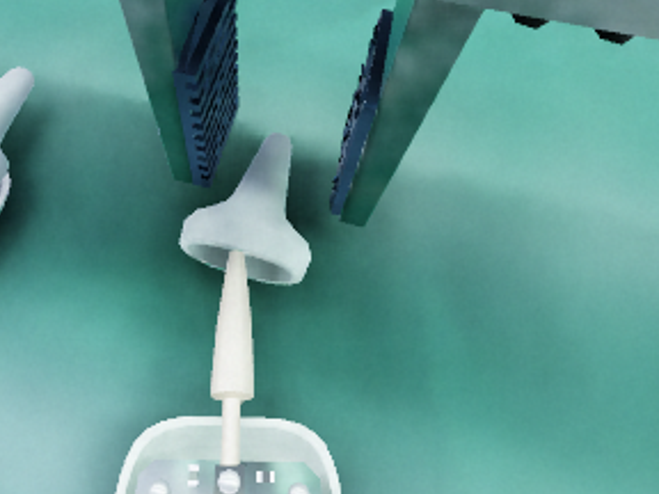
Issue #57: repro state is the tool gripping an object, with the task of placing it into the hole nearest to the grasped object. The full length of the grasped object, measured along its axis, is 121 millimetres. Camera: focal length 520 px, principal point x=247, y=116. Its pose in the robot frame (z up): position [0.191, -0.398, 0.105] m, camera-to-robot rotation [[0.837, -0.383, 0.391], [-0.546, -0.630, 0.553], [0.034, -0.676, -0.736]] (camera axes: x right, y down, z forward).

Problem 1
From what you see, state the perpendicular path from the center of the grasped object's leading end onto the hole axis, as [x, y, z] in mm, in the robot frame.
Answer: [0.1, -0.1, -6.9]

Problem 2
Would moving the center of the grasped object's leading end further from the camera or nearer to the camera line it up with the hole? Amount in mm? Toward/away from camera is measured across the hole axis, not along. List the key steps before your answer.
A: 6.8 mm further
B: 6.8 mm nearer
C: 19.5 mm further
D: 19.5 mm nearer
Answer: Leading end at x=236, y=253, hole at x=239, y=262
Gap along the axis ≈ 1.8 mm
Pushed straight in, it lands at x=239, y=245
Its miss has a component of 16.1 px nearer to the camera
Scale that way ≈ 2.36 px/mm
Offset = 16.1 / 2.36 = 6.8 mm
Answer: A

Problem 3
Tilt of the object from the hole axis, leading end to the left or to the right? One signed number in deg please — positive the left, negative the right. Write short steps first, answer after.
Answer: Leading end at x=236, y=253
30 mm back along its center line: x=230, y=436
If it were straight, that would be at x=178, y=425
The difference has a component of 53.2 px to the right
At about 6.62 px/mm, that's 53.2 / 6.62 = 8.0 mm
Its rear end leans asin(8.0 / 30) = 15° that way, so its leading end points to the left
Answer: 15

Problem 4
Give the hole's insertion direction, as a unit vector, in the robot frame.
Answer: [0.76, 0.65, 0.00]

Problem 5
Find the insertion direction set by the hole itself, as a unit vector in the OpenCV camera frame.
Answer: [0.28, -0.70, 0.66]

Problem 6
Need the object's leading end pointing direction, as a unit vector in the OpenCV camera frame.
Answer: [0.02, -0.75, 0.66]

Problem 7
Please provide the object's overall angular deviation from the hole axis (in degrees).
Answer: 16
